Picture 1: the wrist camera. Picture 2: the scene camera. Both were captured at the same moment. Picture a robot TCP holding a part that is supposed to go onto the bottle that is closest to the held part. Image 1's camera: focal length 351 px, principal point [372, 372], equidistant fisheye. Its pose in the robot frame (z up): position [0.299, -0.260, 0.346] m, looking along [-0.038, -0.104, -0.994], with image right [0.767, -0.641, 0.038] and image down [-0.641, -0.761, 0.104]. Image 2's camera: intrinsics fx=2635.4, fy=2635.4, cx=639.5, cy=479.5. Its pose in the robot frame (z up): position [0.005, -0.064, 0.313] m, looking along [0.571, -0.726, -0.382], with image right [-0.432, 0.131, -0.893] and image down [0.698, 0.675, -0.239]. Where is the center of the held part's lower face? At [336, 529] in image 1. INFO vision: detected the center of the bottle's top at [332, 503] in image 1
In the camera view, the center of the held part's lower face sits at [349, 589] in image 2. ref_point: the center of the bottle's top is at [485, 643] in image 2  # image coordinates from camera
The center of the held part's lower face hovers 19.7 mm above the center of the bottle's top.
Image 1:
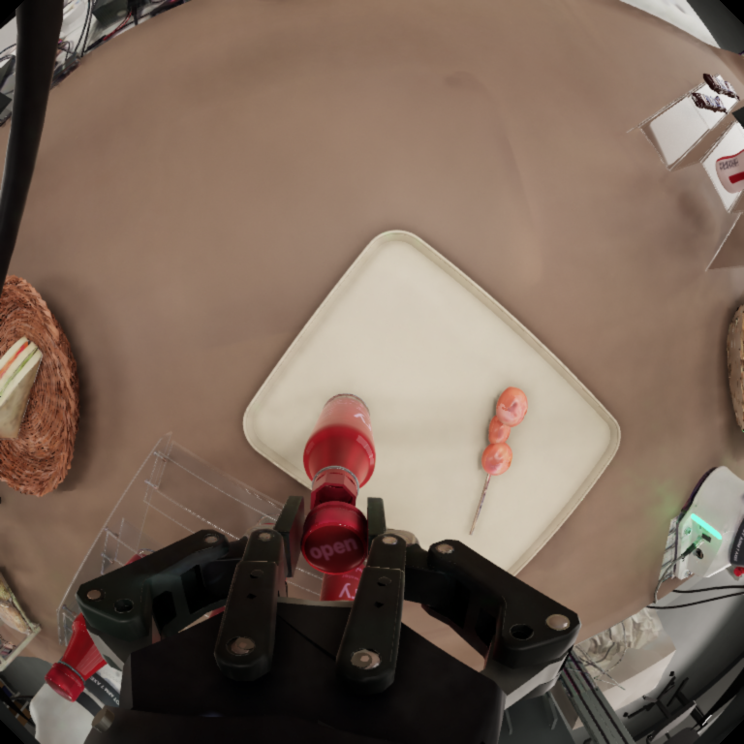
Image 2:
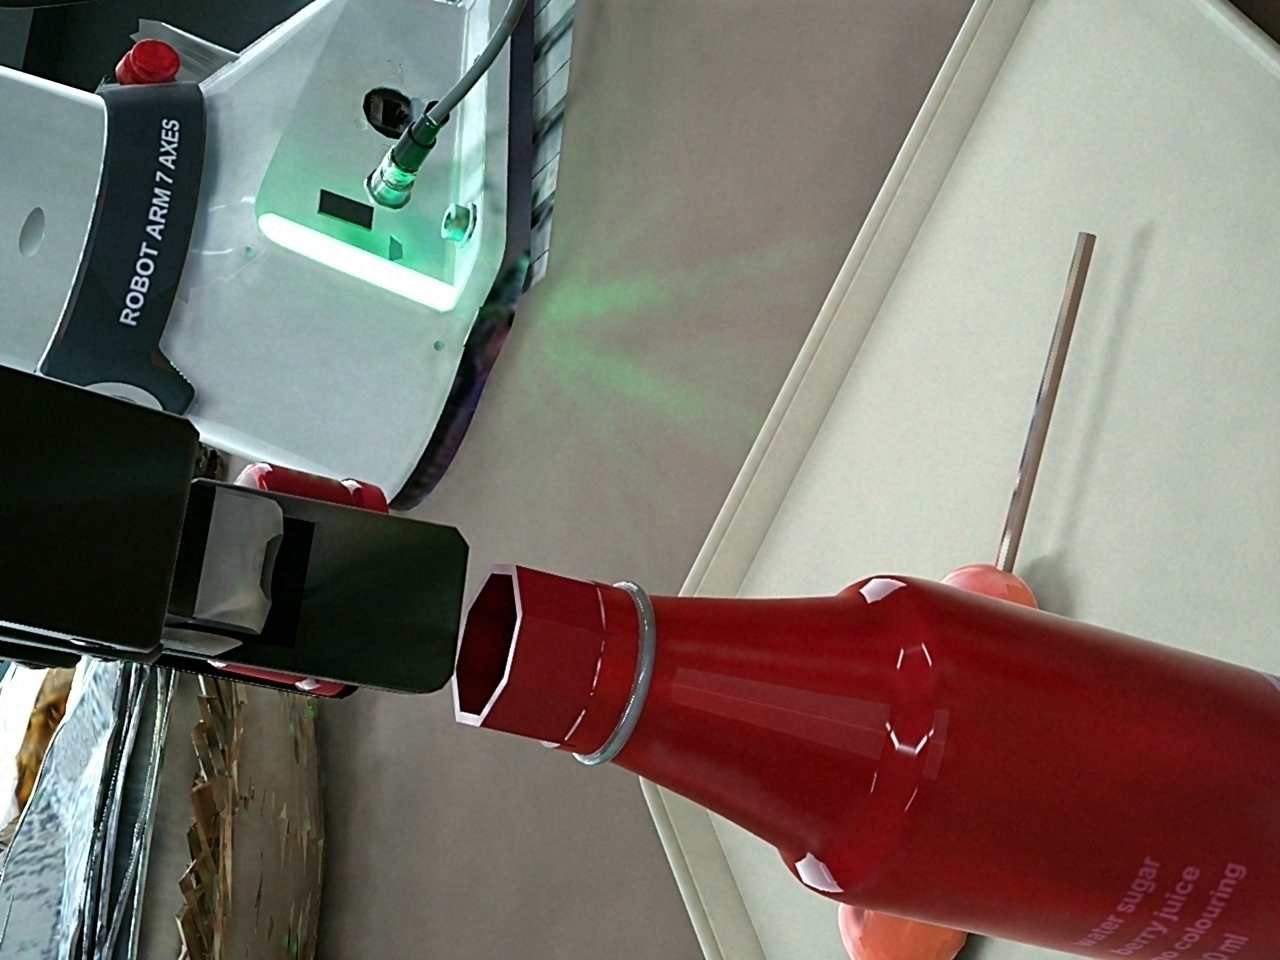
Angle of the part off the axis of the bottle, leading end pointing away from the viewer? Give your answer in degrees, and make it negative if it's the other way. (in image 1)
1
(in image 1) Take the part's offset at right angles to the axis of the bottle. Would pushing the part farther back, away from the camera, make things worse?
Yes
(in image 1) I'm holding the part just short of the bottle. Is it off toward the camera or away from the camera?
It's off away from the camera.
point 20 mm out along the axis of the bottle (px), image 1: [330, 523]
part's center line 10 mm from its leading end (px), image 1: [335, 540]
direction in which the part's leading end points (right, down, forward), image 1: [-0.04, -0.09, 1.00]
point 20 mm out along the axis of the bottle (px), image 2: [349, 611]
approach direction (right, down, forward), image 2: [0.89, 0.24, 0.38]
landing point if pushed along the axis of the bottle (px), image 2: [483, 621]
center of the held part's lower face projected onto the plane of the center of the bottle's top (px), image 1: [338, 509]
